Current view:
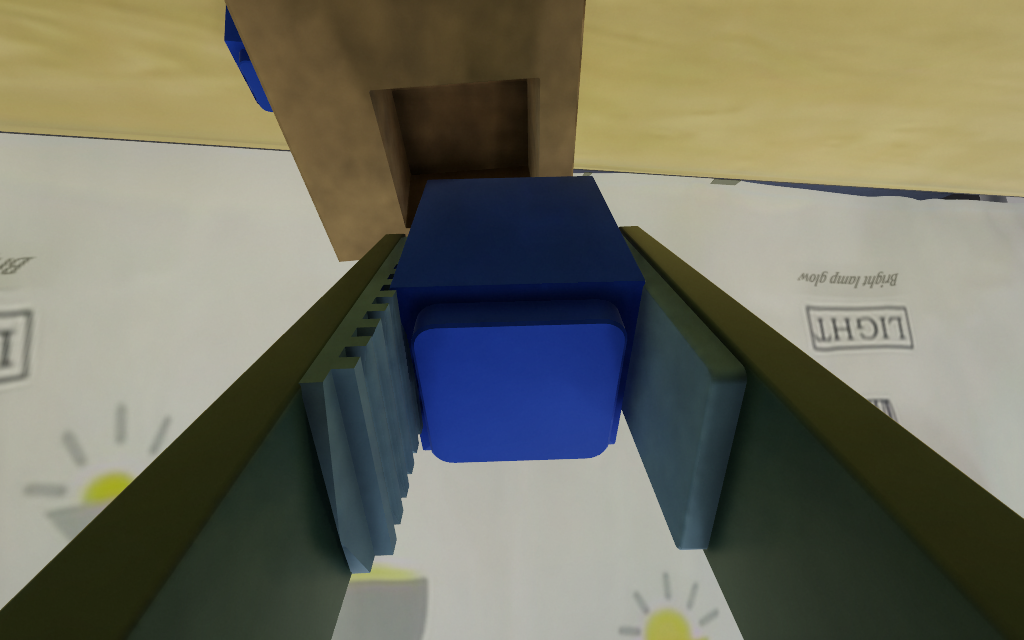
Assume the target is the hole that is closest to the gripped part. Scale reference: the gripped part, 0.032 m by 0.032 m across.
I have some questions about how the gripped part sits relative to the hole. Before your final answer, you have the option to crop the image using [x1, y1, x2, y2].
[220, 0, 830, 610]
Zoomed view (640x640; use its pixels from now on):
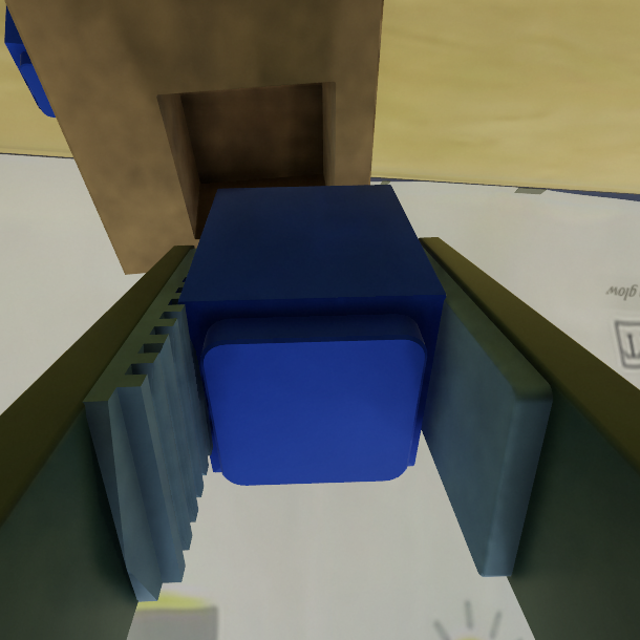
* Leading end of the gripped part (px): (305,264)
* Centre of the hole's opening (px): (256,170)
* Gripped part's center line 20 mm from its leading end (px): (309,319)
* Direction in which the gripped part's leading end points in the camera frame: [-0.03, -0.59, 0.80]
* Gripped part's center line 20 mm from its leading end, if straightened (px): (315,339)
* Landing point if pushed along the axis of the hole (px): (296,190)
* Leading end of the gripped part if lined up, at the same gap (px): (259,244)
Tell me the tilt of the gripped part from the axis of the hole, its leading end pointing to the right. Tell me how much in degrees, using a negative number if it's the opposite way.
+2.9
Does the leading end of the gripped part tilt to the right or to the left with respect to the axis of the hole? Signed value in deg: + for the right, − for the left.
+2.9
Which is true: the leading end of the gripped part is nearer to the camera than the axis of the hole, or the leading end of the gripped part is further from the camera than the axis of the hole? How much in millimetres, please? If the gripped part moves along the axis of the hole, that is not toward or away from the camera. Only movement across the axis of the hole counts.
Further, 6 mm
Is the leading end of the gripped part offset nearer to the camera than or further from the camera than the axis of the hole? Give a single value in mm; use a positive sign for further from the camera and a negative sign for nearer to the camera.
+6
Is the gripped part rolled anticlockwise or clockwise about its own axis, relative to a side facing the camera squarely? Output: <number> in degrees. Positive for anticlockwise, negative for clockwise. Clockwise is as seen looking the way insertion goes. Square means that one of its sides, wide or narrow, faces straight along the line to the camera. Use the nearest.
-2.1
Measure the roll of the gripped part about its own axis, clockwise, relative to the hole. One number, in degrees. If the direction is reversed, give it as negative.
+2.0
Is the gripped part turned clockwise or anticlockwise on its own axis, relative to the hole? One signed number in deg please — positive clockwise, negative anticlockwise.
+2.0
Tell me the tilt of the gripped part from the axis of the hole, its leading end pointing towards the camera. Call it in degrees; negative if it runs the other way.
-13.2
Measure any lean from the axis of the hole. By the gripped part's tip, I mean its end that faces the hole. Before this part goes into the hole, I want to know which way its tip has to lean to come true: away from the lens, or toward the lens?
Toward the lens
